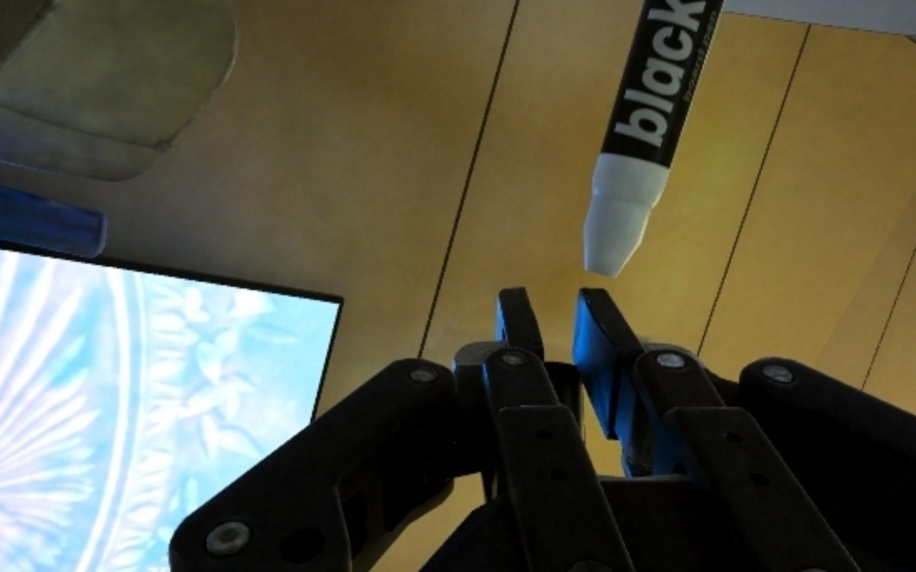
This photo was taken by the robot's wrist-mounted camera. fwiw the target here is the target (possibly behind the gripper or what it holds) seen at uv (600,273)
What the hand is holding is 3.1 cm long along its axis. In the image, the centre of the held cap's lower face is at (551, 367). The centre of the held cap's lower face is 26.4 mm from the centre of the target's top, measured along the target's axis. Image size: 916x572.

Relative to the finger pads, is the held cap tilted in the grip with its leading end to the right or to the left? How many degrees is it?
Unclear from this view: somewhere between 9° left and 30° right. A closer look or another angle would help.
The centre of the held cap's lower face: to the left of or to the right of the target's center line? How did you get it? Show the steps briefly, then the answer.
Leading end at (551, 367), target at (600, 273)
Gap along the axis ≈ 26.4 mm
Pushed straight on, it lands at (581, 268)
Its miss has a component of 19.2 px to the left
Scale that way ≈ 4.09 px/mm
Offset = 19.2 / 4.09 = 4.7 mm
Final answer: left
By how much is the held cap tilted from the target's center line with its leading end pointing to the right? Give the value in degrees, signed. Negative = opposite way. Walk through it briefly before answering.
Leading end at (551, 367)
10 mm back along its center line: (550, 405)
If it were straight, that would be at (540, 403)
The difference has a component of 9.7 px to the right
At about 3.98 px/mm, that's 9.7 / 3.98 = 2.4 mm
Its tail end leans asin(2.4 / 10) = 14° that way, so its leading end points to the left
Final answer: -14
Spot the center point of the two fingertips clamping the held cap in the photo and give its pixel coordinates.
(548, 319)
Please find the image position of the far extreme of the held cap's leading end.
(553, 361)
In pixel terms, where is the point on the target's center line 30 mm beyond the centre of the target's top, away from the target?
(565, 384)
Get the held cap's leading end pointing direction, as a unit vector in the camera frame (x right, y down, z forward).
[0.02, -1.00, -0.09]
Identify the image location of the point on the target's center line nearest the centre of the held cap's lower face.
(569, 371)
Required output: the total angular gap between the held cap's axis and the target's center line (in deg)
14
